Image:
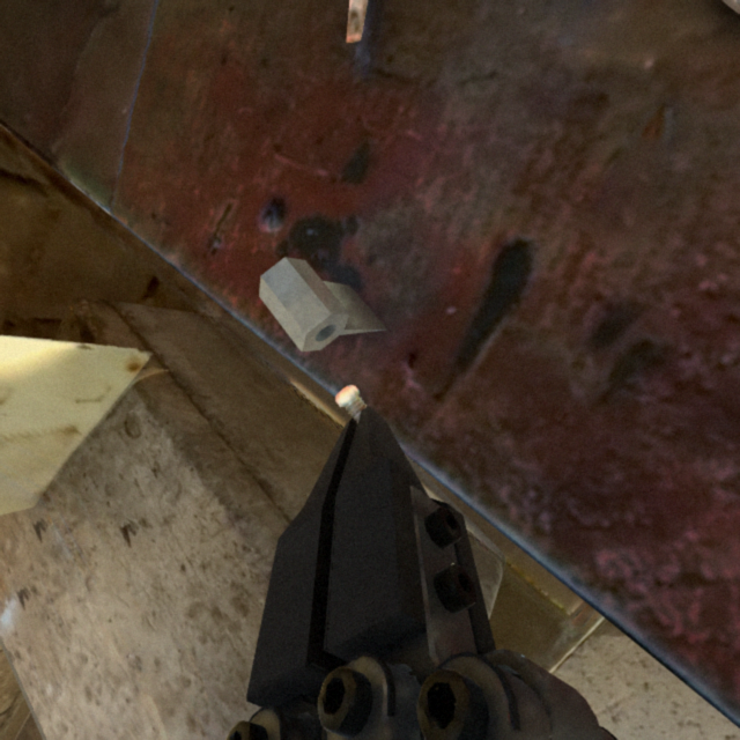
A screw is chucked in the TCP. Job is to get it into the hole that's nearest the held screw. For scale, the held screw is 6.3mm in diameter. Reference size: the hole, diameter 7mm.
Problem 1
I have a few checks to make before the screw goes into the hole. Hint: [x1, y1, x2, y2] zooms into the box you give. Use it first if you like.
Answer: [240, 300, 390, 450]
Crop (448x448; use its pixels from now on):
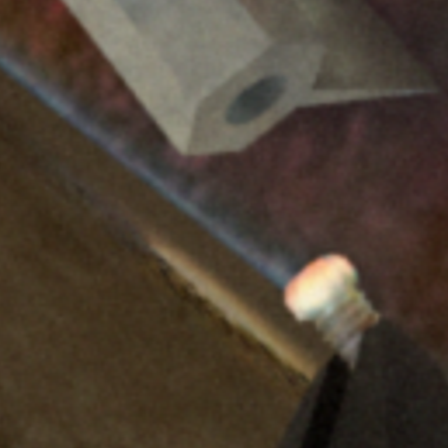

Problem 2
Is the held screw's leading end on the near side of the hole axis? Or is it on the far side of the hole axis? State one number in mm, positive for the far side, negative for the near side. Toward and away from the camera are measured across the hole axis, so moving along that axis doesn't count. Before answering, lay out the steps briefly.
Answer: Leading end at (307, 270), hole at (256, 100)
Gap along the axis ≈ 19.0 mm
Pushed straight in, it lands at (182, 109)
Its miss has a component of 37.5 px to the near side
Scale that way ≈ 4.54 px/mm
Offset = 37.5 / 4.54 = 8.3 mm
So: -8.3

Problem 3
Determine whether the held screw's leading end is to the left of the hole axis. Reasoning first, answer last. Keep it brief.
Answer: Leading end at (307, 270), hole at (256, 100)
Gap along the axis ≈ 19.0 mm
Pushed straight in, it lands at (182, 109)
Its miss has a component of 63.6 px left
Scale that way ≈ 10.83 px/mm
Offset = 63.6 / 10.83 = 5.9 mm
So: yes

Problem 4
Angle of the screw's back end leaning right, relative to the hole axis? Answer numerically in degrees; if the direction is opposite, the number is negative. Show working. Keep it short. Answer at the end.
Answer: Leading end at (307, 270)
10 mm back along its center line: (379, 362)
If it were straight, that would be at (377, 361)
The difference has a component of 0.7 px right
At about 12.02 px/mm, that's 0.7 / 12.02 = 0.1 mm
Its back end leans asin(0.1 / 10) = 1° that way, so its leading end points left
So: 1
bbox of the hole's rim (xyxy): [225, 74, 286, 125]
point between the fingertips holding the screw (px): (365, 329)
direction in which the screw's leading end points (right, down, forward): [-0.62, -0.77, 0.17]
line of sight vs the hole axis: 66°
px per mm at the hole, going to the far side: 4.3
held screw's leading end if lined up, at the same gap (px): (375, 249)
